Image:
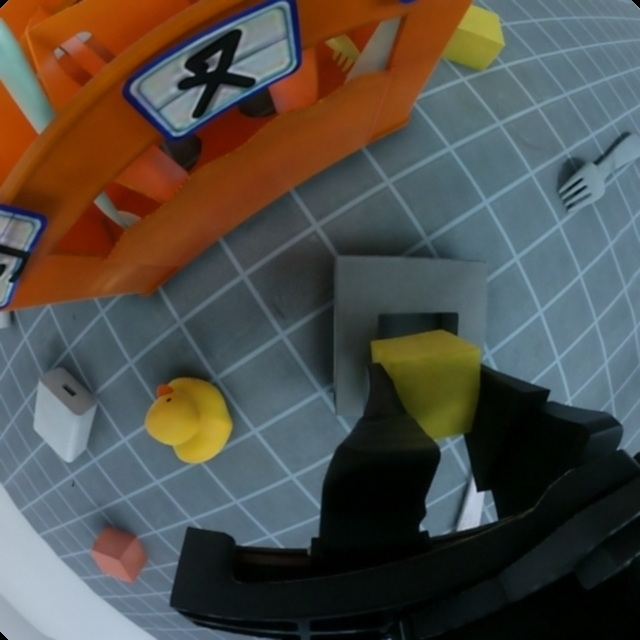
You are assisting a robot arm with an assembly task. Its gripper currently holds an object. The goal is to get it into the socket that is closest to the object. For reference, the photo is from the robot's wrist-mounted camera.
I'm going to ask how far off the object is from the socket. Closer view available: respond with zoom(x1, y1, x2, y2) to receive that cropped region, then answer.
zoom(310, 260, 520, 470)
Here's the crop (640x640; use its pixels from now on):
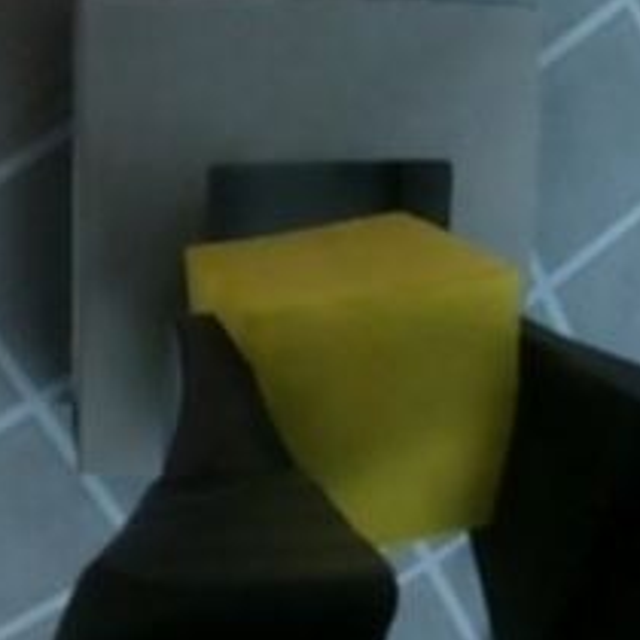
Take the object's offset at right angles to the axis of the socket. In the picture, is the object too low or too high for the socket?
It's too low in the picture.
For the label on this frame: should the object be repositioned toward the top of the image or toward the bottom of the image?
Top
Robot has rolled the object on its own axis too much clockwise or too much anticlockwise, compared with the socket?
anticlockwise
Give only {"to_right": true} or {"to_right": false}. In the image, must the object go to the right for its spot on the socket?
{"to_right": true}
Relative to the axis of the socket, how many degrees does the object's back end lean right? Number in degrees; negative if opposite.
2
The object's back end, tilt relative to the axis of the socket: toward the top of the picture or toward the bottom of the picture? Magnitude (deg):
1° down
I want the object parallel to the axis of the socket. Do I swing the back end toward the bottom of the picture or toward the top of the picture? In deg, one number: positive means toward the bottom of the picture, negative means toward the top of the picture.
-1
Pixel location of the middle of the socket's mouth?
(329, 290)
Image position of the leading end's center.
(302, 340)
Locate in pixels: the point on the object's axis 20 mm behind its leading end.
(346, 385)
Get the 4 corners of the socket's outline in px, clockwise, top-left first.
(206, 158), (453, 159), (434, 408), (197, 420)
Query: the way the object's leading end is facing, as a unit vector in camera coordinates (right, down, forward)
[-0.01, -0.14, 0.99]
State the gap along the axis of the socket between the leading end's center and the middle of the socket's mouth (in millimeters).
2.5
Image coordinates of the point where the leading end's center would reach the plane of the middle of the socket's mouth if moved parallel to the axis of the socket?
(298, 336)
